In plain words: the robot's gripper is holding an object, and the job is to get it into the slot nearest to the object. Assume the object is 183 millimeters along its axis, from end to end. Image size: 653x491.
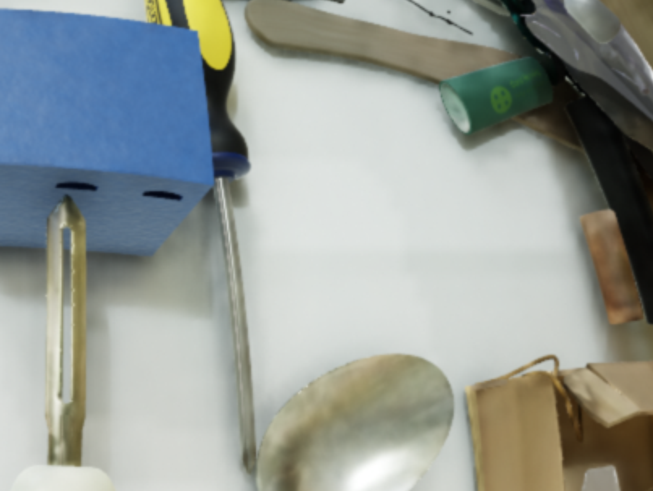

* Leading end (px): [66, 195]
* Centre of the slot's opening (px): [77, 185]
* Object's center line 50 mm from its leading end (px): [64, 383]
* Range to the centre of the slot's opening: 17.2 cm
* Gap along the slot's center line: 1.9 mm
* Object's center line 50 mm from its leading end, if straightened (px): [66, 383]

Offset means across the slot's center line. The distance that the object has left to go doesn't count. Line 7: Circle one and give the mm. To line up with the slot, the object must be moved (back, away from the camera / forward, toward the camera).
Forward, toward the camera, 1.9 mm

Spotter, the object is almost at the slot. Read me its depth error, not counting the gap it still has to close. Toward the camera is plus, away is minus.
-1.9 mm

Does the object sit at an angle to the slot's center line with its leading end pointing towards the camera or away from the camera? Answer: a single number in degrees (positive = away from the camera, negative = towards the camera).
-0.8
